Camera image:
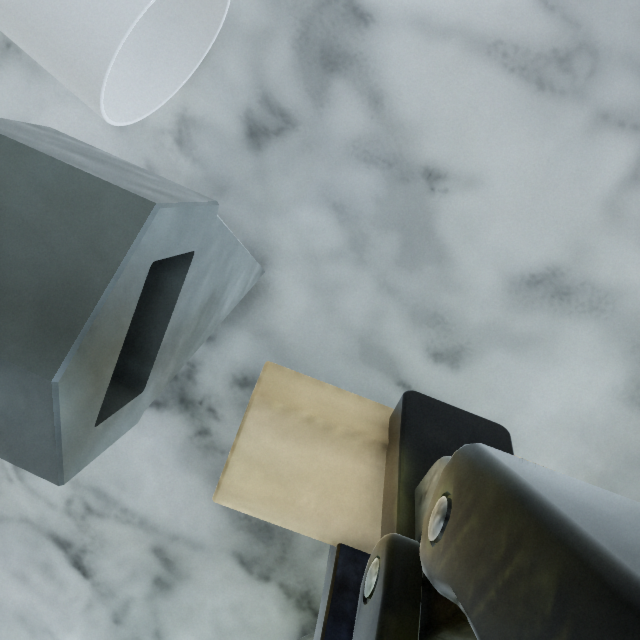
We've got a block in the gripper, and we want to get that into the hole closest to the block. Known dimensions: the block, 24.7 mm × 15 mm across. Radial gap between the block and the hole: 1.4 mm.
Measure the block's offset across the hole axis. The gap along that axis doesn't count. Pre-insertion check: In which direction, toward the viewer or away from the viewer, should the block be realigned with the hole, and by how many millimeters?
Toward the viewer, 22.0 mm
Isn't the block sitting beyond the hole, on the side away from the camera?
Yes
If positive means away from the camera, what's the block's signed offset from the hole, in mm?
+22.0 mm
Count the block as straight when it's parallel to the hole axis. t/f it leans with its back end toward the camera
false
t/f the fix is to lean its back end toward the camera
true
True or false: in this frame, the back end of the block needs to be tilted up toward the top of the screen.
False
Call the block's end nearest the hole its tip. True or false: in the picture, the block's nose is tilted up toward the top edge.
False
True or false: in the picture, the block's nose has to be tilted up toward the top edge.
True
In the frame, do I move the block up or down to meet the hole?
up
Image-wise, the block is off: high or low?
Low
